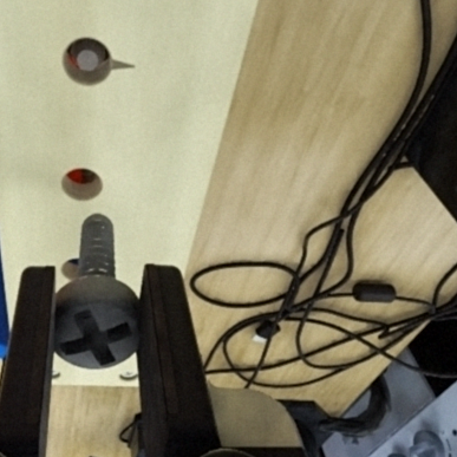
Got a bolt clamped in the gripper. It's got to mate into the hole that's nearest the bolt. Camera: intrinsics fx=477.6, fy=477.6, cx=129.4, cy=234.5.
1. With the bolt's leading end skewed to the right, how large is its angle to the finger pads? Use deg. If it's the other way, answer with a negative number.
1
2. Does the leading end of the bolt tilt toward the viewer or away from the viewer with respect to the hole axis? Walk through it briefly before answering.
Leading end at (97, 220)
50 mm back along its center line: (95, 339)
If it were straight, that would be at (93, 377)
The difference has a component of 32.0 px toward the viewer
At about 2.68 px/mm, that's 32.0 / 2.68 = 11.9 mm
Its tail end leans asin(11.9 / 50) = 14° that way, so its leading end points away from the viewer
Answer: away
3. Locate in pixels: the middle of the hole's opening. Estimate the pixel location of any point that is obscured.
(82, 185)
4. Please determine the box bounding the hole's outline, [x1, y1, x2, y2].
[62, 169, 101, 199]
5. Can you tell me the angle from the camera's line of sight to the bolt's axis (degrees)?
28
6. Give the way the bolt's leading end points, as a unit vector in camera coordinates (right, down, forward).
[-0.05, -0.49, 0.87]
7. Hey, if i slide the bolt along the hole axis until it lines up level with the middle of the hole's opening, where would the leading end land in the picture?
(98, 181)
